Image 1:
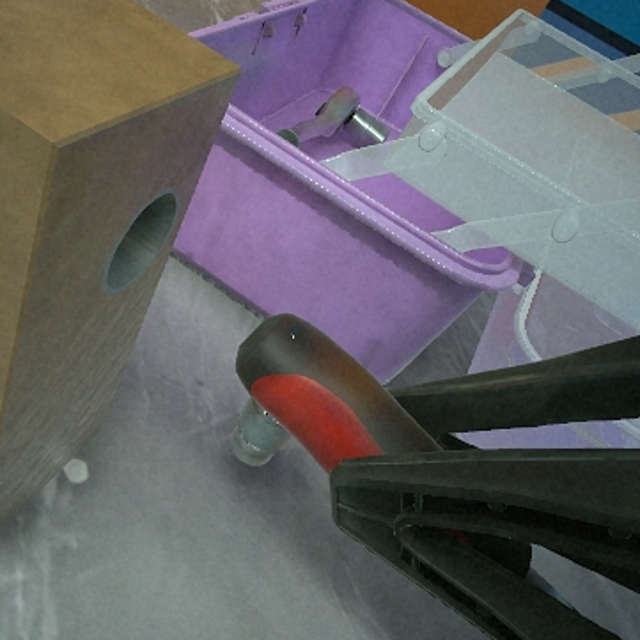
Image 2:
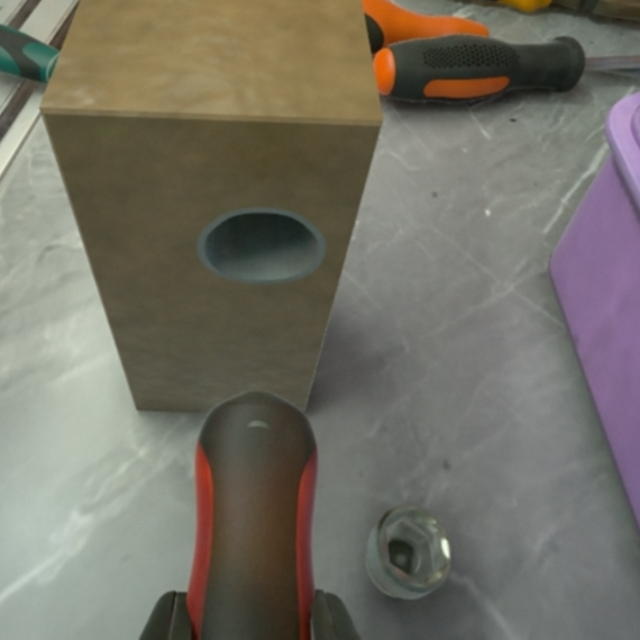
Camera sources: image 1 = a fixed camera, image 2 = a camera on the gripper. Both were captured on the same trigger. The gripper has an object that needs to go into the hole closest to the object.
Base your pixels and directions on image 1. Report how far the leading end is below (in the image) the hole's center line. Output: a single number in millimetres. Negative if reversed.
1.9
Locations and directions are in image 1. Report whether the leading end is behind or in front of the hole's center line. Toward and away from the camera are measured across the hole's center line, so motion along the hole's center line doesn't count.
Behind
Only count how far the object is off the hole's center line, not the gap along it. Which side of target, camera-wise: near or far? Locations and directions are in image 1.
Far.
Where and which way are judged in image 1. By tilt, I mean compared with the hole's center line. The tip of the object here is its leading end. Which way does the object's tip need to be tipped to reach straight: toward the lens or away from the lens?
Away from the lens, by 7°.
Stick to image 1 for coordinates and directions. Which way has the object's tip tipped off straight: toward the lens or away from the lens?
Toward the lens, by 7°.
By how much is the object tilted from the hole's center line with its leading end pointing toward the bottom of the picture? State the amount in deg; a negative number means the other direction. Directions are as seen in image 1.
-10
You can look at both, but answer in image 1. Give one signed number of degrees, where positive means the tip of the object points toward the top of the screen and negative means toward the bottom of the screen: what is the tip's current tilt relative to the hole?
10
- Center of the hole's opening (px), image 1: (143, 242)
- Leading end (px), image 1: (253, 330)
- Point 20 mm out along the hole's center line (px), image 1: (221, 297)
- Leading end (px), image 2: (258, 395)
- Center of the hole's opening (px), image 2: (261, 249)
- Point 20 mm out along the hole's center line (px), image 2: (260, 341)
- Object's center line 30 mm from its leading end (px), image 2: (250, 606)
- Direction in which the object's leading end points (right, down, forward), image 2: [0.05, -0.88, 0.47]
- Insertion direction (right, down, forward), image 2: [0.03, -0.77, 0.64]
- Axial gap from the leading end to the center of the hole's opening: 28.9 mm
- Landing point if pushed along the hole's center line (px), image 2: (260, 256)
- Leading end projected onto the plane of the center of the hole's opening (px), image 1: (140, 251)
